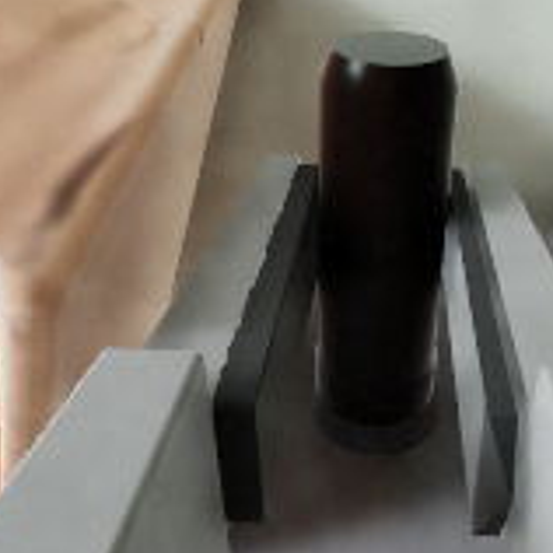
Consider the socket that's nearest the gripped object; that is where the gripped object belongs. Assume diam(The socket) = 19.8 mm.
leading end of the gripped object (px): (374, 381)
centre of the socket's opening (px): (377, 400)
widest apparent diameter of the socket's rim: 133 px
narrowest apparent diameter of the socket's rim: 102 px
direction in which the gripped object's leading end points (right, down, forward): [-0.03, 0.84, 0.53]

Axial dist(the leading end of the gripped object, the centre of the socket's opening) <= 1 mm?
no
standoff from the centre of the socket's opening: 7.5 mm
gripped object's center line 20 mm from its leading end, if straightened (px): (378, 266)
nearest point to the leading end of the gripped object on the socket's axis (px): (378, 364)
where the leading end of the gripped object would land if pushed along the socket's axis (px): (373, 417)

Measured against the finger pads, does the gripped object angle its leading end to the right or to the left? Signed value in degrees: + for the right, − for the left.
-1

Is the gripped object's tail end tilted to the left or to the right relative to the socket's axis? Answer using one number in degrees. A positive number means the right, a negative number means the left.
0

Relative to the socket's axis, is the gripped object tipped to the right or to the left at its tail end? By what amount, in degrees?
0°

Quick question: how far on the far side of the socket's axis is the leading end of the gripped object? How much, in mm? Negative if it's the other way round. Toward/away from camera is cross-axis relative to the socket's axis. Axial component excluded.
-3.2

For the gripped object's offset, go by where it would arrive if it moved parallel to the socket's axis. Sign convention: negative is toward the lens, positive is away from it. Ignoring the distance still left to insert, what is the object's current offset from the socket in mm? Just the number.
-3.2

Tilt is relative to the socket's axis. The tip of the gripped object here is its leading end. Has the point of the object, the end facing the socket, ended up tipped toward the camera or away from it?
Toward the camera

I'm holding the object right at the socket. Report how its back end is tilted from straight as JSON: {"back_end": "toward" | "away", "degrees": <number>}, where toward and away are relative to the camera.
{"back_end": "away", "degrees": 2}
